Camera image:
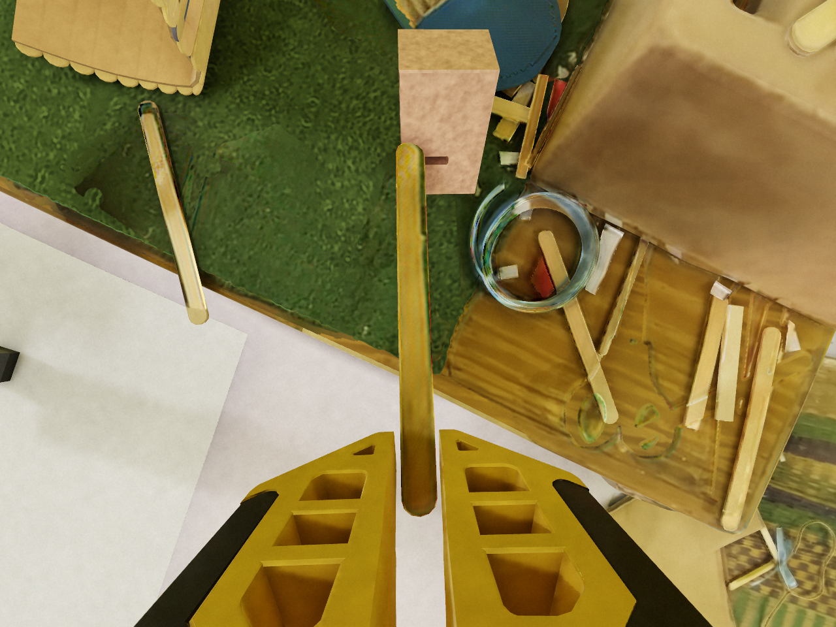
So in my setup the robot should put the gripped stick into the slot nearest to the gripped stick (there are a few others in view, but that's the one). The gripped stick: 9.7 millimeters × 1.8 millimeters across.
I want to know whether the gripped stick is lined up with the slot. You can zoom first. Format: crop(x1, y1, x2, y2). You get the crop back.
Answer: crop(340, 100, 500, 260)
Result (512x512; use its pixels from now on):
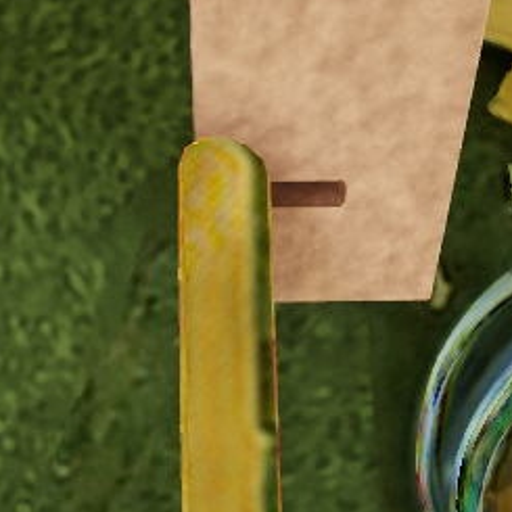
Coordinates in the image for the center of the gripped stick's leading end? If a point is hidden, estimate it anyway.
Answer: (222, 140)
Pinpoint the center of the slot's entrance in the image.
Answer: (296, 194)
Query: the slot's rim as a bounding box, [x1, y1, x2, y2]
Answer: [246, 180, 346, 208]
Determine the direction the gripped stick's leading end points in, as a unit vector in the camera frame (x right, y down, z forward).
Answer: [-0.03, -0.97, 0.23]
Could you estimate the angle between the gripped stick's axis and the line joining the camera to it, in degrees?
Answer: 51°
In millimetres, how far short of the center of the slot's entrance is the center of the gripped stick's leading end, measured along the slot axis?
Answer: 2.8 mm
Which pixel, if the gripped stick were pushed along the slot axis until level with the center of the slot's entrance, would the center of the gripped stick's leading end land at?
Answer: (222, 123)
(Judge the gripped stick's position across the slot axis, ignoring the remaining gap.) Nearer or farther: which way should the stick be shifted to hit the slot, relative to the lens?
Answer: Farther
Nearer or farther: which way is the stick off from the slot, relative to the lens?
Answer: Nearer
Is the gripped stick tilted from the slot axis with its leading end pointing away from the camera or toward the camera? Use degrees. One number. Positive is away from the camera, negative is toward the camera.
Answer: -16
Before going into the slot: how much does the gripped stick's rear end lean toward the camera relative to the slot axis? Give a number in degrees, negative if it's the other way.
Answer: -16
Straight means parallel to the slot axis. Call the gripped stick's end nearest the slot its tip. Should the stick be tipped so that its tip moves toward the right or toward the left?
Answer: Its tip should move toward the left.
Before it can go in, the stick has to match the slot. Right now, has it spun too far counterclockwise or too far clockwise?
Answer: clockwise
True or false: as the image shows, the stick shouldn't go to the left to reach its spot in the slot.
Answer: True
